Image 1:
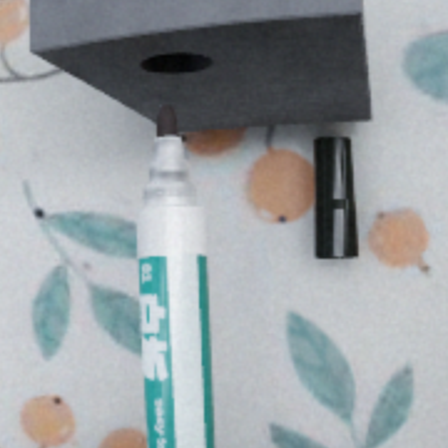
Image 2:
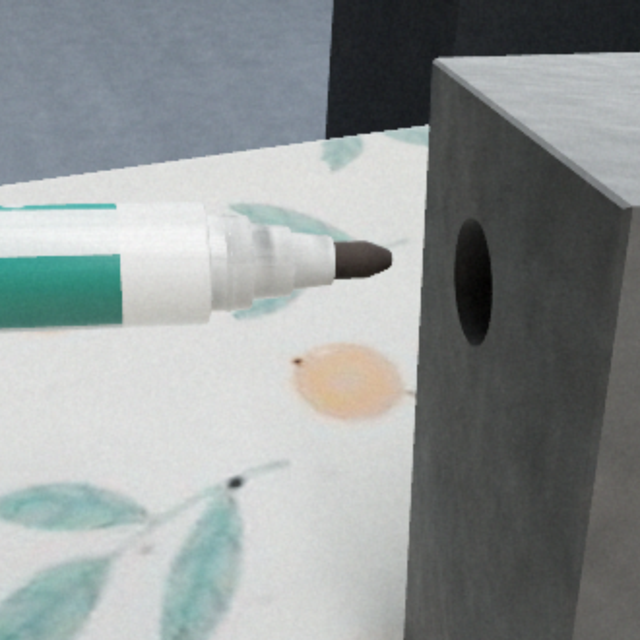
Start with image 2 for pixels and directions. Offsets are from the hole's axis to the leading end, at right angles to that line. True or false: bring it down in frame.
True
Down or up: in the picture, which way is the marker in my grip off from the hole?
up
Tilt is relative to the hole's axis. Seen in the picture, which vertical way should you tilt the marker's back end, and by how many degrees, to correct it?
Down, 2°
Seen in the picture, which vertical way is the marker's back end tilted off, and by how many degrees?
Up, 2°
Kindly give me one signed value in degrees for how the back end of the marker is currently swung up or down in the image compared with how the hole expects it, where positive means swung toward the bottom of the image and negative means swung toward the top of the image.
-2°
